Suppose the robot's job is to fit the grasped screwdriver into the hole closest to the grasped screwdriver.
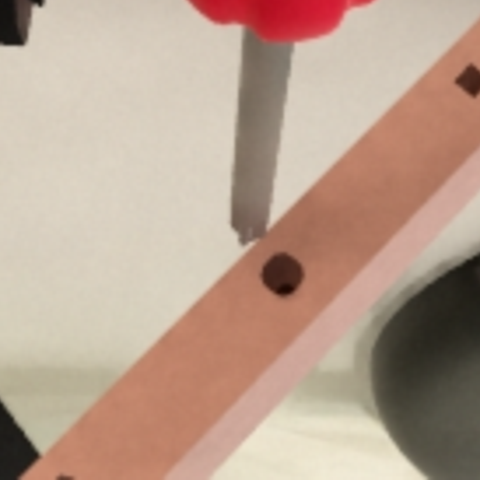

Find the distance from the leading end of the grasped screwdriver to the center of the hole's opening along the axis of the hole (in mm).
6.3
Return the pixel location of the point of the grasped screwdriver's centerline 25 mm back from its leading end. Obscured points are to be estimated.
(253, 182)
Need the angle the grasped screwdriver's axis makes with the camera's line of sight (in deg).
17
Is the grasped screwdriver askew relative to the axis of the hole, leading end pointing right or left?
Left
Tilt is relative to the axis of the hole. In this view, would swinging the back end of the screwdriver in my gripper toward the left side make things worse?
No
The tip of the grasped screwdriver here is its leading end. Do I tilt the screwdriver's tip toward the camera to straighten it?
Yes.
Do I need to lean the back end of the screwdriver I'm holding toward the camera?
No.
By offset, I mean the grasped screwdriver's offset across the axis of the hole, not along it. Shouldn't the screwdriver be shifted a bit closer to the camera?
Yes
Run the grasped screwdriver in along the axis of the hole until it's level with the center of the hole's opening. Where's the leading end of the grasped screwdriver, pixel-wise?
(249, 253)
